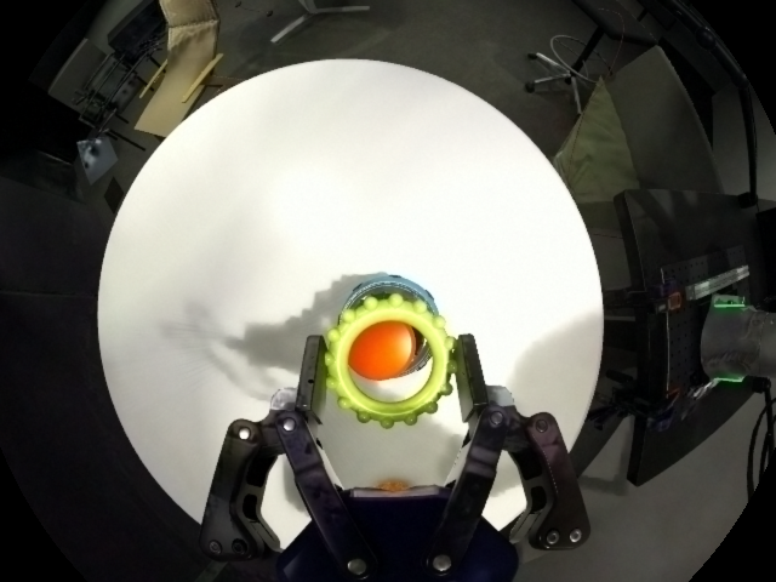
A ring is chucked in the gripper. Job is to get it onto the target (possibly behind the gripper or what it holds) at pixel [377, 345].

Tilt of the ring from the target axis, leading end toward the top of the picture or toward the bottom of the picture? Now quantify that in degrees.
0.8 degrees down

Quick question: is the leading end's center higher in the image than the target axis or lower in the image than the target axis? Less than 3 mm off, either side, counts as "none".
Lower

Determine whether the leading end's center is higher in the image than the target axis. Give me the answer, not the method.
No

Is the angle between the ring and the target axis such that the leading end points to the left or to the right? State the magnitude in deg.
5.1 degrees left

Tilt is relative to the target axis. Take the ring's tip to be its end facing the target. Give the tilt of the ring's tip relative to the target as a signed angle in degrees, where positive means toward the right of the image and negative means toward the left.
-5.1°

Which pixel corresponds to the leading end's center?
(390, 360)

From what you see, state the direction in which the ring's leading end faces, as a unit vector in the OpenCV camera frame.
[-0.03, 0.06, 1.00]

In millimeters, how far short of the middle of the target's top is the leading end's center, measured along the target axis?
Unclear when looking along the axis: about 0 to 8 mm. A side view would settle it.

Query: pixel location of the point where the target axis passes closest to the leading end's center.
(376, 346)

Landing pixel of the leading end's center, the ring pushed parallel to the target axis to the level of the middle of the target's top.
(390, 358)

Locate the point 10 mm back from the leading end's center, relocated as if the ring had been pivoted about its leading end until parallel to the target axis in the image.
(389, 364)

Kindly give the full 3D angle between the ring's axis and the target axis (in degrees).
5.2
